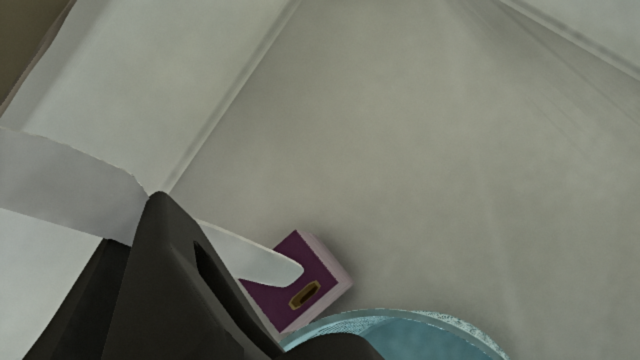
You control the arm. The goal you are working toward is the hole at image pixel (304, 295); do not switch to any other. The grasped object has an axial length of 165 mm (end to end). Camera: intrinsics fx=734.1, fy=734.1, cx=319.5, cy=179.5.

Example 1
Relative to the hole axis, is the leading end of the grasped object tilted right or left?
Right
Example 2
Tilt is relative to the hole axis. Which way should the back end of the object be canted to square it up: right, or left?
It should be canted right.
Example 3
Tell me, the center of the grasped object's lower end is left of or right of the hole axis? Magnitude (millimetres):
5.1 mm right
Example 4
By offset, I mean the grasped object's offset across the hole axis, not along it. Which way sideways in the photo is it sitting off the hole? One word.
right
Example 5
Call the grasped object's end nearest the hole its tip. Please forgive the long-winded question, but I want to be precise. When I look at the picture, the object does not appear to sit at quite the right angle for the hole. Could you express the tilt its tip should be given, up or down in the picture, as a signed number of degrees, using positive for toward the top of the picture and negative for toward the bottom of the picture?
+7.5°
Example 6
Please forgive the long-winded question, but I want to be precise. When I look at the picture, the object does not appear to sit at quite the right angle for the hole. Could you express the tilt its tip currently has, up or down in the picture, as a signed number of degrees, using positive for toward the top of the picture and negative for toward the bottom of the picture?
-7.5°
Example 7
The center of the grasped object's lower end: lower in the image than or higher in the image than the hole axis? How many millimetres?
6.3 mm higher
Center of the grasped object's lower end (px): [295, 277]
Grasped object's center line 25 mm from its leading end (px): [263, 265]
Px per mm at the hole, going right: 2.6
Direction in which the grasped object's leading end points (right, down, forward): [0.34, 0.26, 0.90]
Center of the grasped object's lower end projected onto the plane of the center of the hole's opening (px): [317, 278]
